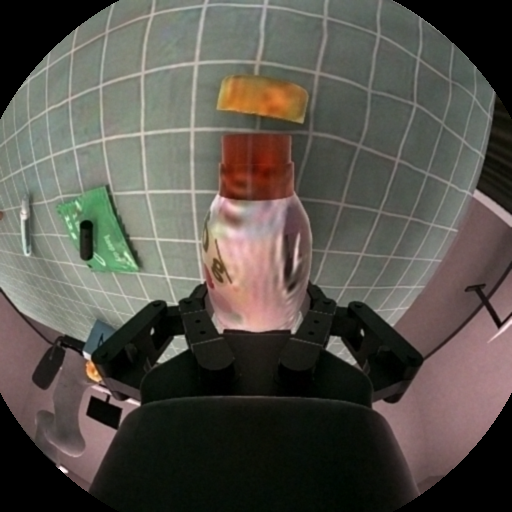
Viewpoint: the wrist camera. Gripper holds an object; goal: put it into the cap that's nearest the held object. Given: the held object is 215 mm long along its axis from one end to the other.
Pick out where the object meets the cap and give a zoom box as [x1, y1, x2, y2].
[140, 60, 410, 330]
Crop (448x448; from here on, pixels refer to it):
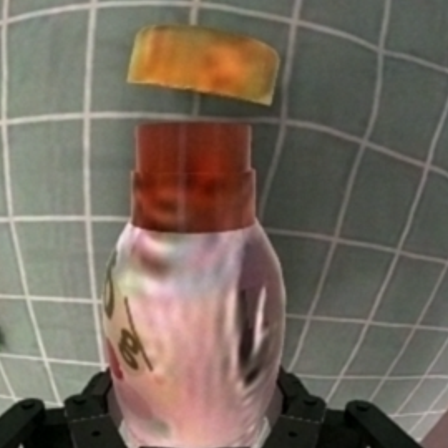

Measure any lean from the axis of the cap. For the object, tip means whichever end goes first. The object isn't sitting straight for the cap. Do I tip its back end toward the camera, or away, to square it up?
Away

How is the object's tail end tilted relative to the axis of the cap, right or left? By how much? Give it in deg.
10.1° right

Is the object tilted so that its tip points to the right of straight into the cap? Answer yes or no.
no

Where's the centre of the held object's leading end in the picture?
x=193, y=123

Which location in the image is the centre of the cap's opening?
x=199, y=89

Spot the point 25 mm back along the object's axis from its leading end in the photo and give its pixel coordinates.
x=194, y=201

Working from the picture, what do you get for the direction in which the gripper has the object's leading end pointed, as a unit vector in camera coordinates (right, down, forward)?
[-0.01, -0.86, -0.52]

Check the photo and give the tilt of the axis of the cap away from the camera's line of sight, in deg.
88.2

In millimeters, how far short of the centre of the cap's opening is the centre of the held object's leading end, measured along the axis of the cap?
11 mm

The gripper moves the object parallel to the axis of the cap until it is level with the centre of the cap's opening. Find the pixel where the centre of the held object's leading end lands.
x=199, y=90

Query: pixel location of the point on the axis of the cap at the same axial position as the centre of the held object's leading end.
x=193, y=123

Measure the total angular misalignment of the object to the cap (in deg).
12.7
